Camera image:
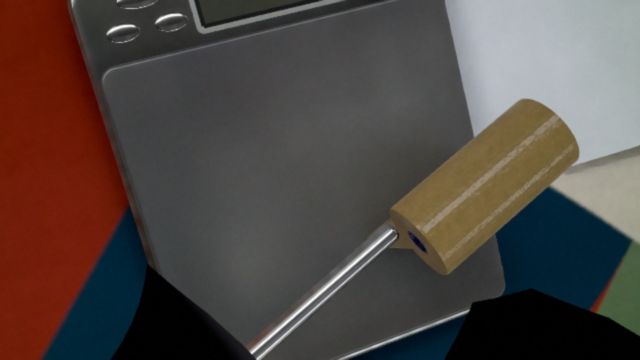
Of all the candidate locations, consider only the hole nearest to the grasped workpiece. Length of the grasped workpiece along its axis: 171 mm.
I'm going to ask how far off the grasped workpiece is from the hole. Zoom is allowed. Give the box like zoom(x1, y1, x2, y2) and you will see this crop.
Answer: zoom(250, 150, 440, 340)
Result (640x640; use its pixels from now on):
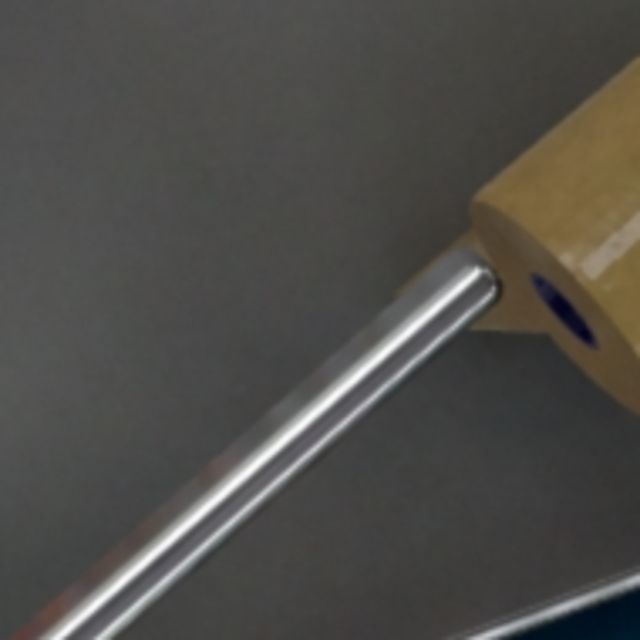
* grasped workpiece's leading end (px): (486, 266)
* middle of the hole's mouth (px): (564, 311)
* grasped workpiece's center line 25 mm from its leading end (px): (190, 527)
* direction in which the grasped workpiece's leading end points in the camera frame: [0.75, -0.64, 0.16]
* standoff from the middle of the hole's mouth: 2 mm
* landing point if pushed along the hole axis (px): (504, 250)
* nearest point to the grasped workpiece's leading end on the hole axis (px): (546, 326)
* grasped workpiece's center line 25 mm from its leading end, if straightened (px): (185, 522)
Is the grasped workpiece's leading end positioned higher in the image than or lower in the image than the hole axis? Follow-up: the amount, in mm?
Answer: higher, 5 mm
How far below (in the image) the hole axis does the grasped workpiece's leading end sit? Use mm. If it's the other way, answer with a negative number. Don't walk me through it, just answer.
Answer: -5
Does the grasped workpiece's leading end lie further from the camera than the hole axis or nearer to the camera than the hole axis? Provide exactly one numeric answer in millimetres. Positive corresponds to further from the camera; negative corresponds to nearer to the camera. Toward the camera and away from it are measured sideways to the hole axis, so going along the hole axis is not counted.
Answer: 2
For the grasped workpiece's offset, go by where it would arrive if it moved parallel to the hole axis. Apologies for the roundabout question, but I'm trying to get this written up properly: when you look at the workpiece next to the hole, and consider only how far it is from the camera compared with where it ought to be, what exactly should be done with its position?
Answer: Move it closer to the camera
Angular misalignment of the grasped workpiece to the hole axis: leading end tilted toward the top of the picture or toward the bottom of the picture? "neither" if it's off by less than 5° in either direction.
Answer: neither
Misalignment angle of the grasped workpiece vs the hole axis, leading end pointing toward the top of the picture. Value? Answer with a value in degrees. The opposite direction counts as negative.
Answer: 1
